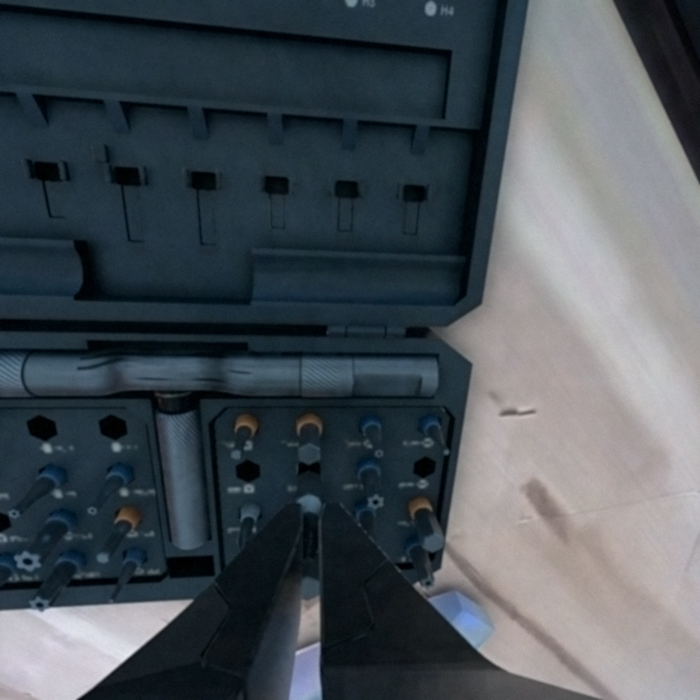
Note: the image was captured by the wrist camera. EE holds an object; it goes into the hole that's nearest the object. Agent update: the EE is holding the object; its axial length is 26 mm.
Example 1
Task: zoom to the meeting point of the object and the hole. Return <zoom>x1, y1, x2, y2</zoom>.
<zoom>230, 420, 390, 580</zoom>
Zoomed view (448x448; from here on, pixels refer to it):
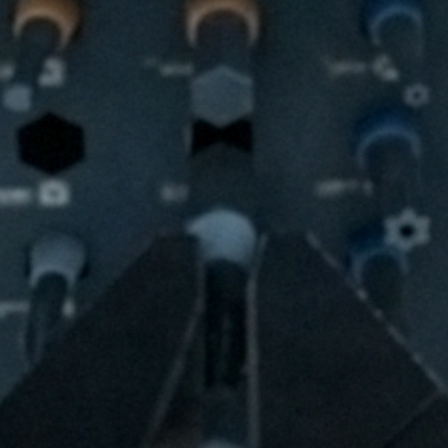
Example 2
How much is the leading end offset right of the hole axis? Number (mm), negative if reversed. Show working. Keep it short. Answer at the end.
Leading end at [221, 168], hole at [221, 140]
Gap along the axis ≈ 8.6 mm
Pushed straight in, it lands at [222, 116]
Its miss has a component of 0.4 px right
Scale that way ≈ 9.35 px/mm
Offset = 0.4 / 9.35 = 0.0 mm
Answer: 0.0
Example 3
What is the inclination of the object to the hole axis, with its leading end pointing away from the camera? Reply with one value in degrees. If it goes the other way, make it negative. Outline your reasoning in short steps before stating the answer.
Leading end at [221, 168]
20 mm back along its center line: [219, 332]
If it were straight, that would be at [218, 329]
The difference has a component of 3.4 px away from the camera
At about 9.95 px/mm, that's 3.4 / 9.95 = 0.3 mm
Its back end leans asin(0.3 / 20) = 1° that way, so its leading end points toward the camera
Answer: -1
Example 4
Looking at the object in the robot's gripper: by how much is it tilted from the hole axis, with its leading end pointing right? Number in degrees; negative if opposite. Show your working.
Leading end at [221, 168]
20 mm back along its center line: [219, 332]
If it were straight, that would be at [218, 329]
The difference has a component of 1.0 px right
At about 12.51 px/mm, that's 1.0 / 12.51 = 0.1 mm
Its back end leans asin(0.1 / 20) = 0° that way
Answer: 0
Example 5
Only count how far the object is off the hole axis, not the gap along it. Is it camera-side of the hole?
Yes.
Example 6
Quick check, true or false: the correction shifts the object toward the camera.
False
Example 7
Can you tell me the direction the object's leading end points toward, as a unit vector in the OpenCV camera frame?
[-0.10, -0.32, 0.94]
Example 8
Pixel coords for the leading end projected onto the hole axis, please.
[220, 193]
